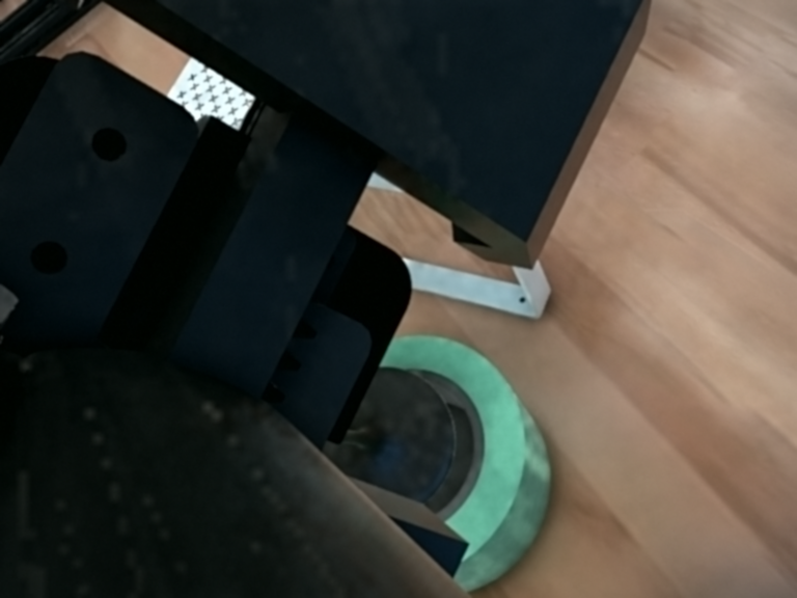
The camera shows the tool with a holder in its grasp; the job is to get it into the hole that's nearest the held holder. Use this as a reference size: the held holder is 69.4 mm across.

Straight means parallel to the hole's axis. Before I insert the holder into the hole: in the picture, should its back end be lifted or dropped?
Lifted
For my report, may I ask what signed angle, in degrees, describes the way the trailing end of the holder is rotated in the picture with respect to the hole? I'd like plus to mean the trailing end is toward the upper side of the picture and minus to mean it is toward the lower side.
-15°
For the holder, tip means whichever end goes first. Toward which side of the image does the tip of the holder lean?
Left
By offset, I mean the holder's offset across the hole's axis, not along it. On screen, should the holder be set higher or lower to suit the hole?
lower
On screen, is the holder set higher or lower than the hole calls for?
higher
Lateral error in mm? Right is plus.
-4.1 mm
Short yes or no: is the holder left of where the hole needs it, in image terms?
Yes
